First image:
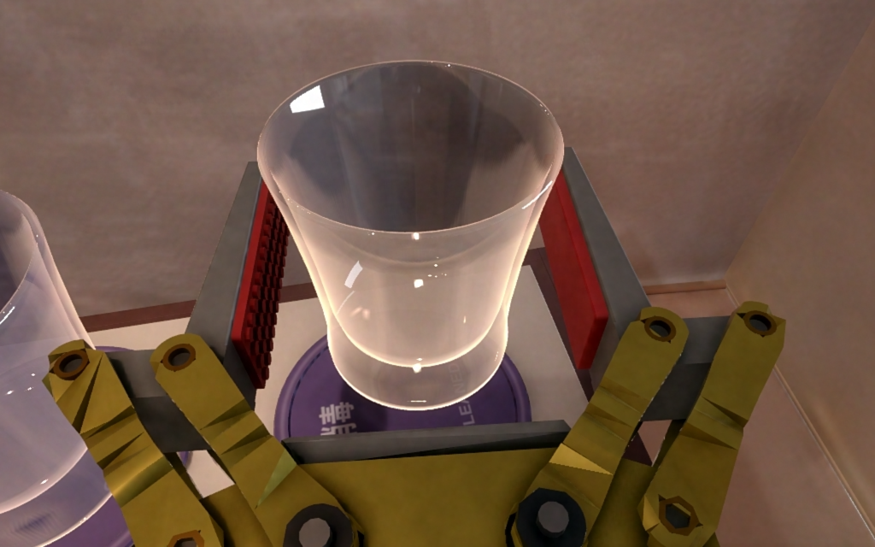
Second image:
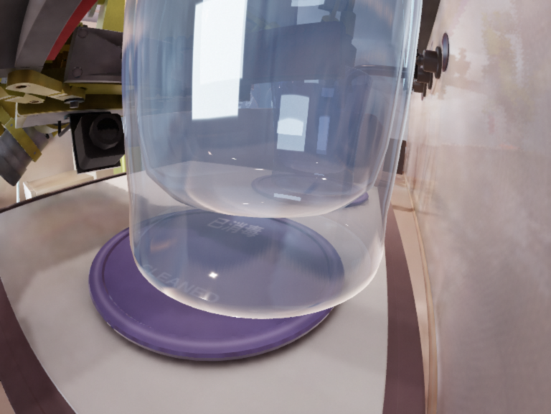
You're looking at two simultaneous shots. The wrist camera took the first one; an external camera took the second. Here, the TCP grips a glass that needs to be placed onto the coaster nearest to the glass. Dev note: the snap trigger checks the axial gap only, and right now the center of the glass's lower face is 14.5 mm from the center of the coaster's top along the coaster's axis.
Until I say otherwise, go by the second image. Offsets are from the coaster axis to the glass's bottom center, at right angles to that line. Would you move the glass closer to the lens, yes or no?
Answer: No
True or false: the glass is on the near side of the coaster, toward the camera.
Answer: True
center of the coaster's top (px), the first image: (403, 408)
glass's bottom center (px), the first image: (417, 333)
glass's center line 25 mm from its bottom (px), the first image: (416, 287)
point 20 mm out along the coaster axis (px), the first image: (401, 378)
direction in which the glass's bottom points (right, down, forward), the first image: [-0.01, 0.67, 0.74]
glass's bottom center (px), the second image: (257, 237)
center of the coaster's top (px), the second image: (214, 252)
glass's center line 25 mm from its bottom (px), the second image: (262, 139)
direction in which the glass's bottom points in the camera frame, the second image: [-0.07, 0.95, 0.32]
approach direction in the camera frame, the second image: [-0.06, 0.95, 0.32]
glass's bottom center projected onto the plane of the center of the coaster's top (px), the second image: (255, 282)
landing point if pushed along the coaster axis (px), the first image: (418, 356)
